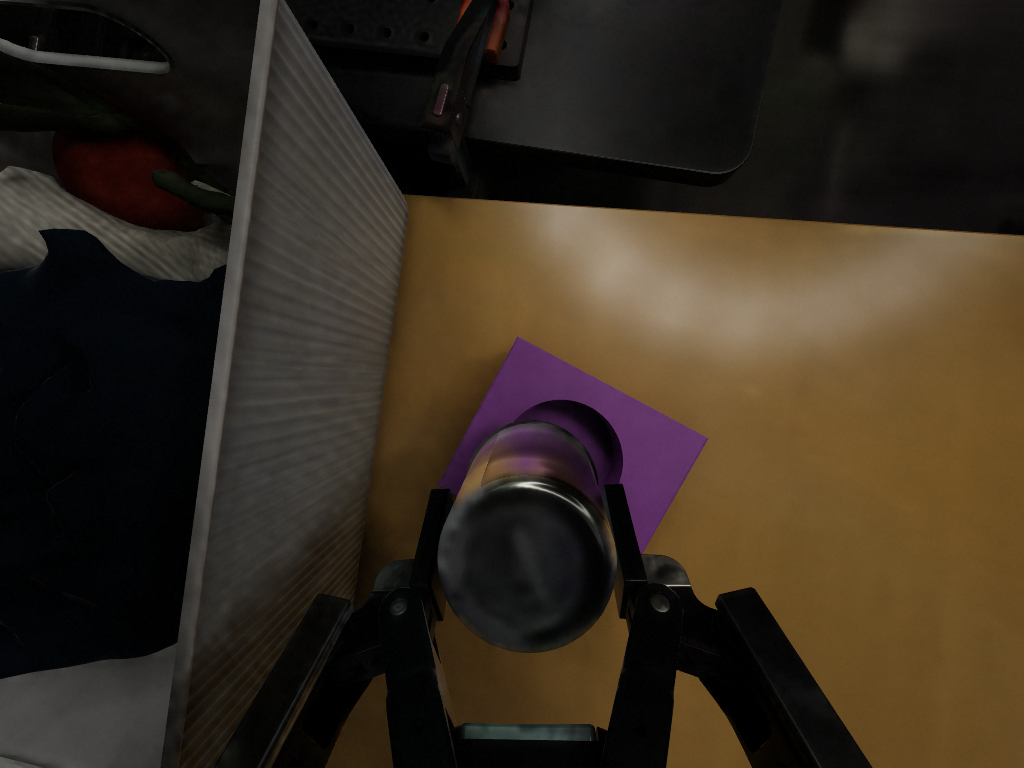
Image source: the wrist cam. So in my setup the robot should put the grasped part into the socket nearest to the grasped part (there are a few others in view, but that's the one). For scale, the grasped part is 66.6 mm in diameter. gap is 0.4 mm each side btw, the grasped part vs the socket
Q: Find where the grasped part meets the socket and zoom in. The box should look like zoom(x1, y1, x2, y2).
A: zoom(380, 300, 680, 600)
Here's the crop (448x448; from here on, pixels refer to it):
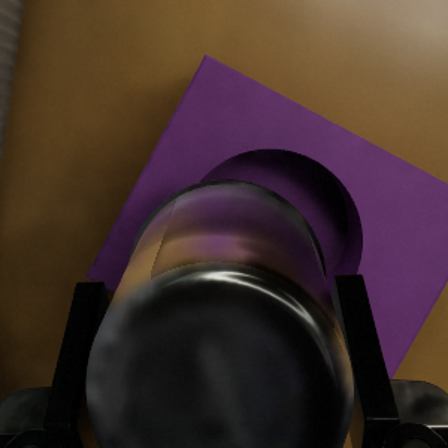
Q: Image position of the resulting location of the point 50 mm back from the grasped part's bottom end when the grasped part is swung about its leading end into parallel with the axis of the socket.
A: (218, 328)
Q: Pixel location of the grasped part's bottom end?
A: (226, 277)
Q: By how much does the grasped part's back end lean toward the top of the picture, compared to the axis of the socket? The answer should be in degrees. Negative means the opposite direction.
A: 1
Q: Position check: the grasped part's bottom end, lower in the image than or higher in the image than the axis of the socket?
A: lower
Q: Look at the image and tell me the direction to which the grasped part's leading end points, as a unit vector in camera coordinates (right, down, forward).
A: [0.06, 0.00, 1.00]
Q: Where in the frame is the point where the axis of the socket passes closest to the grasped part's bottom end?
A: (272, 252)
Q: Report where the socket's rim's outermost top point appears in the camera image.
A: (270, 148)
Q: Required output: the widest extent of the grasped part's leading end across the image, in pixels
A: 198 px
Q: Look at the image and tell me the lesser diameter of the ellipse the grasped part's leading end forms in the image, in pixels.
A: 194 px
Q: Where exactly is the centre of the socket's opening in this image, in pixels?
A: (270, 239)
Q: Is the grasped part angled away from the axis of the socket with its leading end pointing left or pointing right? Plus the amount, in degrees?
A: left, 1°
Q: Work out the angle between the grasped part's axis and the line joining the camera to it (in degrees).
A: 14°
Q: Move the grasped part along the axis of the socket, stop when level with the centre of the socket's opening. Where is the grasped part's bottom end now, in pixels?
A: (228, 262)
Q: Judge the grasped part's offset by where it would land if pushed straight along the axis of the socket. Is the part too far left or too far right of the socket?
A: left
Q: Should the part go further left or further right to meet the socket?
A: right
